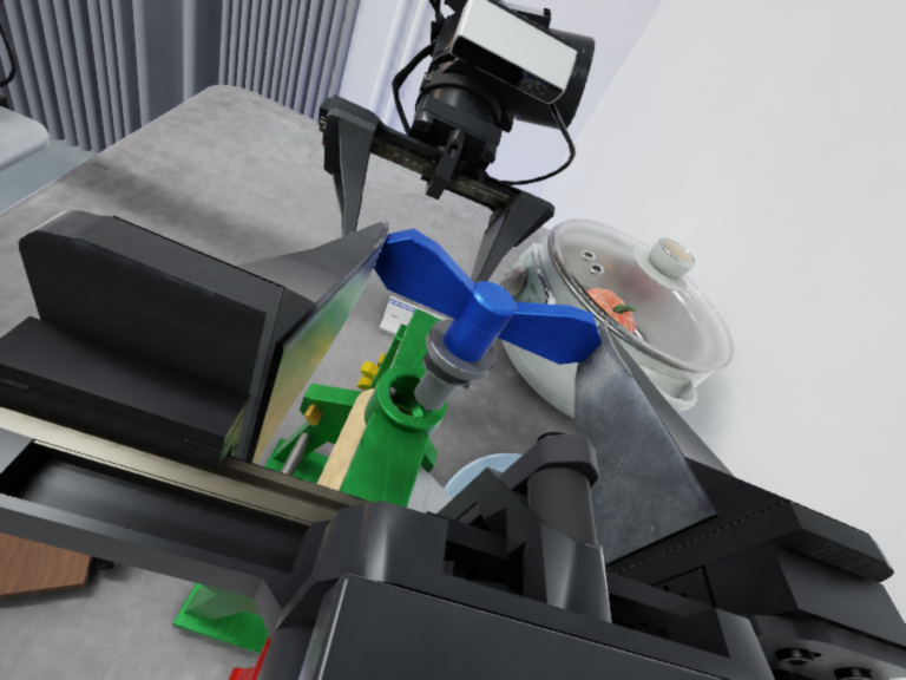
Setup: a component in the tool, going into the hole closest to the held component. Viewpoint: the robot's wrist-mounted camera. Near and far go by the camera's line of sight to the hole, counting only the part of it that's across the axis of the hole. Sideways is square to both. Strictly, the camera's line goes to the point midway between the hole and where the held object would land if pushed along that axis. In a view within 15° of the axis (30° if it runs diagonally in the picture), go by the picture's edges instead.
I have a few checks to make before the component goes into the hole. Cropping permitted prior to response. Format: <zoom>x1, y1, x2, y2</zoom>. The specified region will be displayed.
<zoom>330, 300, 510, 480</zoom>
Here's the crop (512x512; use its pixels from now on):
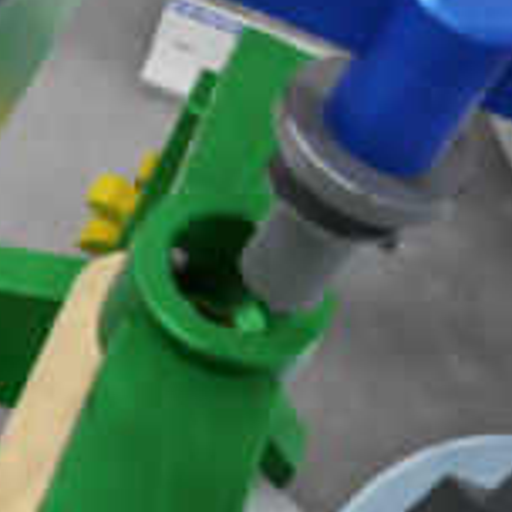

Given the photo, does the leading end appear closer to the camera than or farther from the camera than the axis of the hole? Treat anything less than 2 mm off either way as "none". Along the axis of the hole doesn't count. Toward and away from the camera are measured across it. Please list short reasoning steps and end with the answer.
Leading end at (278, 281), hole at (237, 268)
Gap along the axis ≈ 10.8 mm
Pushed straight in, it lands at (249, 324)
Its miss has a component of 41.4 px closer to the camera
Scale that way ≈ 5.66 px/mm
Offset = 41.4 / 5.66 = 7.3 mm
Answer: Closer

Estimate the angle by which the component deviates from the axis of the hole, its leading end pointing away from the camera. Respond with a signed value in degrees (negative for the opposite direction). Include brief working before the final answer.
If it were straight, the component would be seen about 41° from end-on
It's seen about 44° from end-on
Its top leans 44 - 41 = 3° farther from the camera, so its leading end points closer to the camera
Answer: -3
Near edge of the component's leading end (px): (260, 310)
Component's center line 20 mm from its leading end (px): (343, 184)
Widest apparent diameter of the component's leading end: 92 px
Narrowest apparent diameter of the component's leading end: 66 px
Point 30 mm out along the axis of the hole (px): (321, 135)
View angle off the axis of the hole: 40°
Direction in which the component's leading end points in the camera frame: [-0.42, 0.67, 0.61]
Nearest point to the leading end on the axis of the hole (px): (265, 224)
